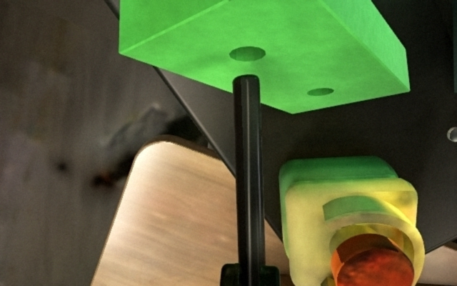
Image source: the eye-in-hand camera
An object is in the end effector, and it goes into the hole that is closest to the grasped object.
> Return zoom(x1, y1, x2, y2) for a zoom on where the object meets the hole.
zoom(170, 10, 340, 180)
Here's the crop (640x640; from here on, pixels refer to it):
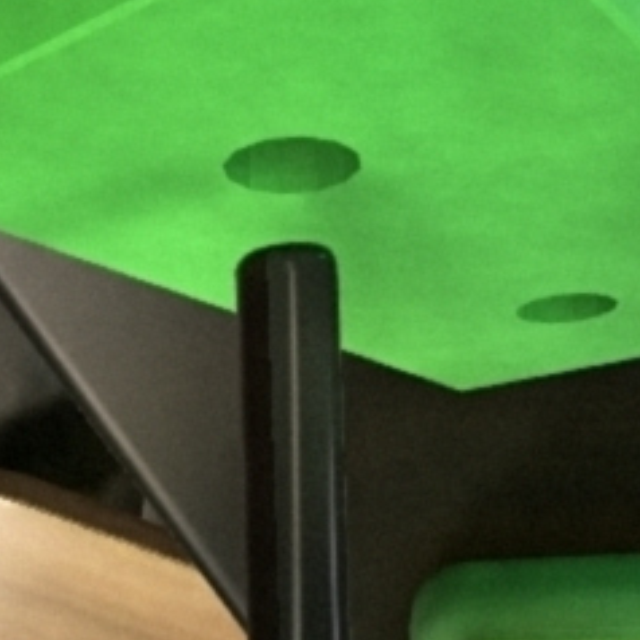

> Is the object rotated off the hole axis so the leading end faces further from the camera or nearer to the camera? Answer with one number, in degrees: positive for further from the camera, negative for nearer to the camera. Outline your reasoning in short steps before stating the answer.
If it were straight, the object would be seen about 70° from end-on
It's seen about 79° from end-on
Its back end leans 79 - 70 = 9° further from the camera, so its leading end points nearer to the camera
=> -9

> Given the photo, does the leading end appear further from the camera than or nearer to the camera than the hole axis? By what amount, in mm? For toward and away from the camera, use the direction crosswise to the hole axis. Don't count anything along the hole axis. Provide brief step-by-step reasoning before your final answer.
Leading end at [286, 246], hole at [292, 166]
Gap along the axis ≈ 9.2 mm
Pushed straight in, it lands at [283, 154]
Its miss has a component of 12.7 px nearer to the camera
Scale that way ≈ 4.33 px/mm
Offset = 12.7 / 4.33 = 2.9 mm
=> Nearer, 2.9 mm

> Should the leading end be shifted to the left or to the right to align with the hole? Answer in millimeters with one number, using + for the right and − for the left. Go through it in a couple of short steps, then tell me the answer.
Leading end at [286, 246], hole at [292, 166]
Gap along the axis ≈ 9.2 mm
Pushed straight in, it lands at [283, 154]
Its miss has a component of 8.2 px to the left
Scale that way ≈ 10.42 px/mm
Offset = 8.2 / 10.42 = 0.8 mm
=> 0.8
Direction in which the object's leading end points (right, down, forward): [-0.04, -1.00, -0.01]
